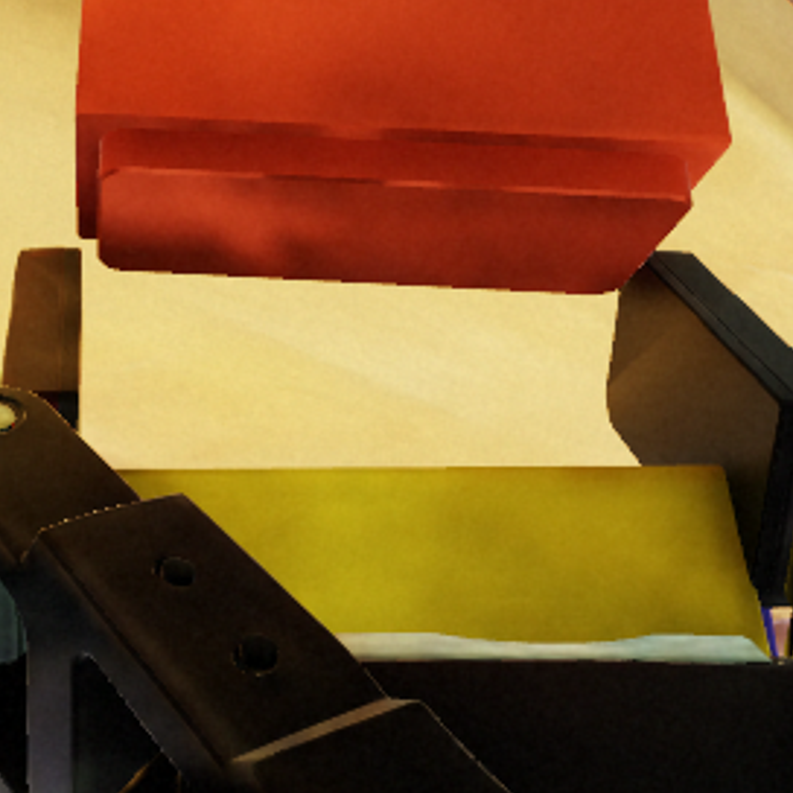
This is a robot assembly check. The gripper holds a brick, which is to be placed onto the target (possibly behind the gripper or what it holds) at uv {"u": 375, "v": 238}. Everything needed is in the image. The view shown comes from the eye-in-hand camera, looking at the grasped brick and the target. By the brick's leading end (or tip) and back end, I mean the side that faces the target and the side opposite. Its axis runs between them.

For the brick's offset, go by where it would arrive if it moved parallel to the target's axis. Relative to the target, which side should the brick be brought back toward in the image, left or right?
Right

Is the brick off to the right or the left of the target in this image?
The left

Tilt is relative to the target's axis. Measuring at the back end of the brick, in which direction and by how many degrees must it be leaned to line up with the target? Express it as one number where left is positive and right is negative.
+4.0°

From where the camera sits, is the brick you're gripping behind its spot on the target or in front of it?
Behind
